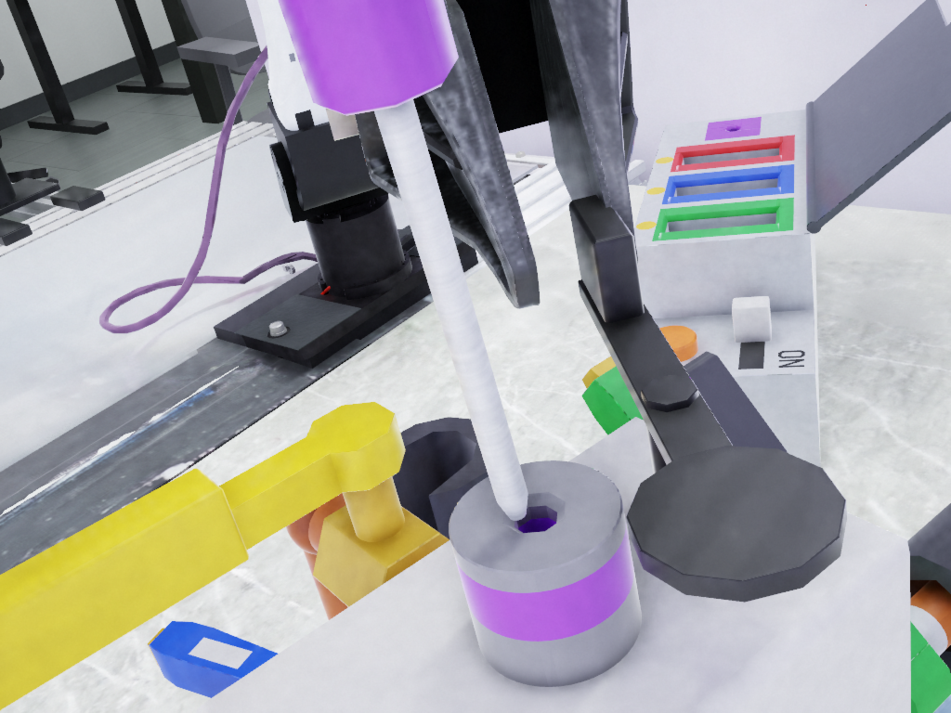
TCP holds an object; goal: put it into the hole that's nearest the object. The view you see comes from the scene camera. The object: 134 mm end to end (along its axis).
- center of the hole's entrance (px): (534,512)
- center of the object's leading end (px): (518,515)
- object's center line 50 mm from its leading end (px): (432,232)
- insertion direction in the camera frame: [0.20, 0.85, 0.48]
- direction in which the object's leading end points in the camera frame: [0.25, 0.82, 0.52]
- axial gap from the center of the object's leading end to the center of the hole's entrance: 2 mm
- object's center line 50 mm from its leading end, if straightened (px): (449,221)
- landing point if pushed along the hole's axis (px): (520,527)

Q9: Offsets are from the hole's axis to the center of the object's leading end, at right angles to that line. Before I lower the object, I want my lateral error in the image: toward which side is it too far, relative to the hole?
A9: The left.

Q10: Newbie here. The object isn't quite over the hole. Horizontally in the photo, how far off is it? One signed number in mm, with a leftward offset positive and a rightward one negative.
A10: +3 mm

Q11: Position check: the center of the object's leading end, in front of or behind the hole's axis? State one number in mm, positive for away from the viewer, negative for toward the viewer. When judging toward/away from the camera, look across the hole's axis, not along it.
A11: -3

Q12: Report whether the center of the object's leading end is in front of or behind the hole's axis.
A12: in front

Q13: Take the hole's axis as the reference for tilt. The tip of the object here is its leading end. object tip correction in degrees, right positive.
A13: -3

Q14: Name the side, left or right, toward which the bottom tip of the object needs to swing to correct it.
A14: left

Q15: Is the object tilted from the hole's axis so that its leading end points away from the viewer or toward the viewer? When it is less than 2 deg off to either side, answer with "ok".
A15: away
